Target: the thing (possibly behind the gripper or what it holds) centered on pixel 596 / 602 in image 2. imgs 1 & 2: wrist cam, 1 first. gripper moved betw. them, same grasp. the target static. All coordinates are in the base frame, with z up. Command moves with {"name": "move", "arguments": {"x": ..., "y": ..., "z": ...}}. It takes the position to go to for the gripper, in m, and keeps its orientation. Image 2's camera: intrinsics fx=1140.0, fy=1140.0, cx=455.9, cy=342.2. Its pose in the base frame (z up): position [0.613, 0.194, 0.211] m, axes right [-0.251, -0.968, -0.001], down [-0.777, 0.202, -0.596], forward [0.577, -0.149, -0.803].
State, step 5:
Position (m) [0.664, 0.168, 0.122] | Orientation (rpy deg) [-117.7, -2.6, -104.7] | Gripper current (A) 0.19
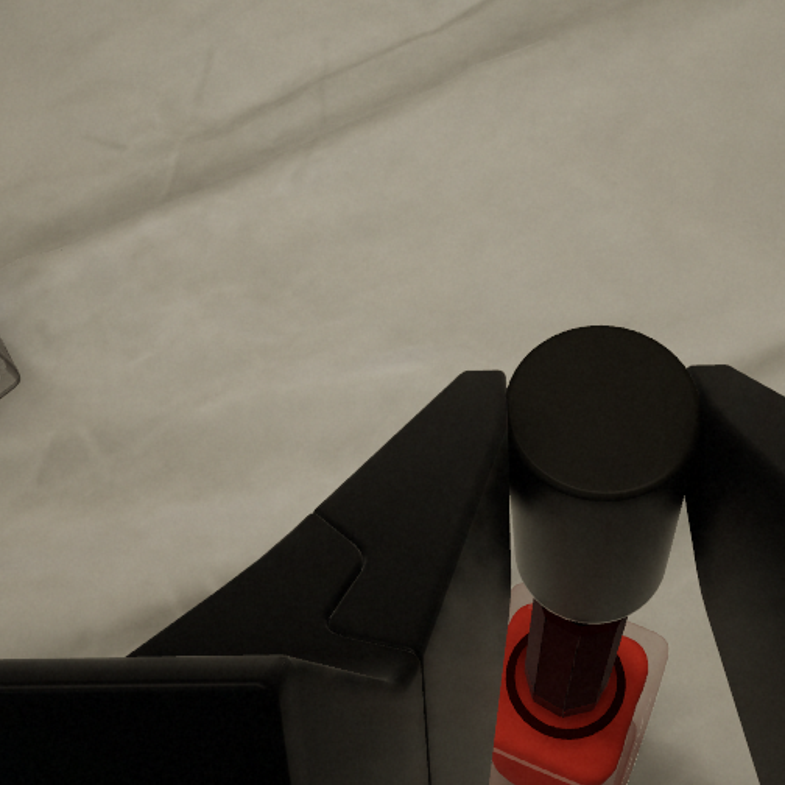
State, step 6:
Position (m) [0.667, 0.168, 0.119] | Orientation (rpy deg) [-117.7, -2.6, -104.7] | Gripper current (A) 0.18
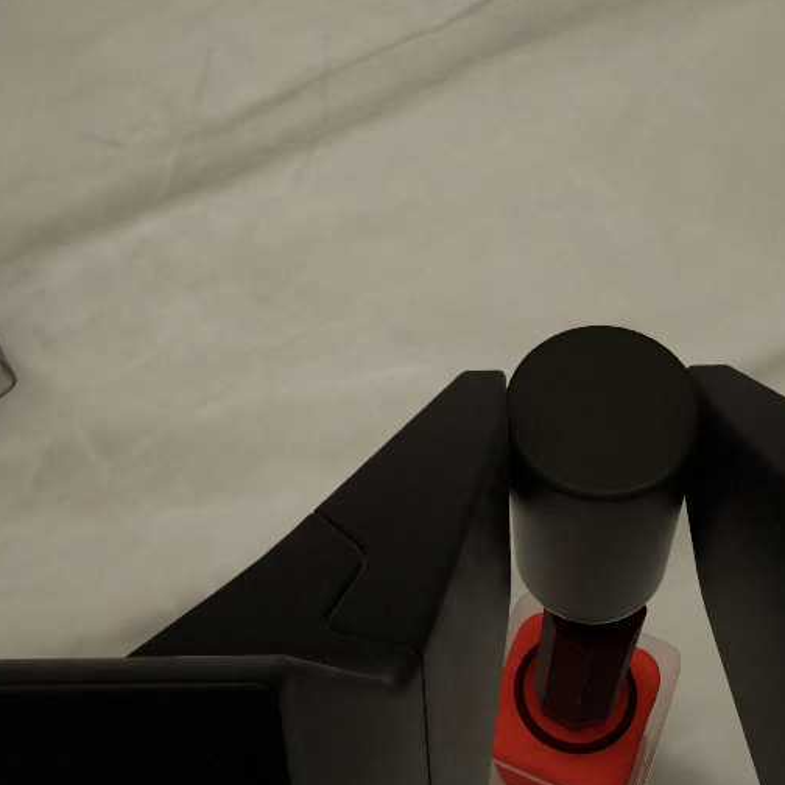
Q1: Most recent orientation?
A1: [-117.7, -2.6, -104.7]

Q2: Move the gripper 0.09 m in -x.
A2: {"name": "move", "arguments": {"x": 0.577, "y": 0.168, "z": 0.119}}

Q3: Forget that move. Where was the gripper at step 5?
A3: [0.664, 0.168, 0.122]

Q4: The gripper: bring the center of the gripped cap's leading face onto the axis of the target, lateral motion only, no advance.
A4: {"name": "move", "arguments": {"x": 0.669, "y": 0.165, "z": 0.119}}
